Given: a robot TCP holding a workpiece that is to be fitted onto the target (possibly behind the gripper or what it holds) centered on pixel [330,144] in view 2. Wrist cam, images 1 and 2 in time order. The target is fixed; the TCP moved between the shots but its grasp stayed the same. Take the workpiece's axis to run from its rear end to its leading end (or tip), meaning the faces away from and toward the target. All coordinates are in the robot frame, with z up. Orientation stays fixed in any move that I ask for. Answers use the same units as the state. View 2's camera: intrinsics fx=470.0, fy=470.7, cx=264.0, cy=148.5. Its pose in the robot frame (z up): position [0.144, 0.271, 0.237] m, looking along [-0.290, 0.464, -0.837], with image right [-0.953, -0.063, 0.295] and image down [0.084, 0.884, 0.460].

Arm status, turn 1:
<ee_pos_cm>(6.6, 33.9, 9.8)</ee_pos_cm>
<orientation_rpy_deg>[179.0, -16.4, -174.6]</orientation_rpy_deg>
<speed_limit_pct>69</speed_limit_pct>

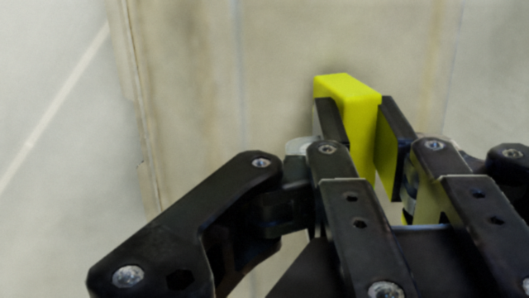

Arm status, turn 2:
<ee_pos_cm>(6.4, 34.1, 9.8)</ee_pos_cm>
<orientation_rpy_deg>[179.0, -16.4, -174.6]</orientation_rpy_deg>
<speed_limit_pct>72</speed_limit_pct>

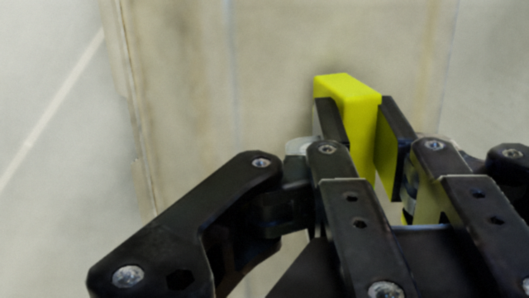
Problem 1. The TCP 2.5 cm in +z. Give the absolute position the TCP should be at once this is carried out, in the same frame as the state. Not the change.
(6.4, 34.1, 12.3)
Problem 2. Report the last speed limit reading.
72%
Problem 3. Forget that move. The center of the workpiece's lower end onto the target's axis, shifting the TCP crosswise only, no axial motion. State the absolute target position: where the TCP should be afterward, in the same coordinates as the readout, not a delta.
(5.9, 34.5, 9.8)
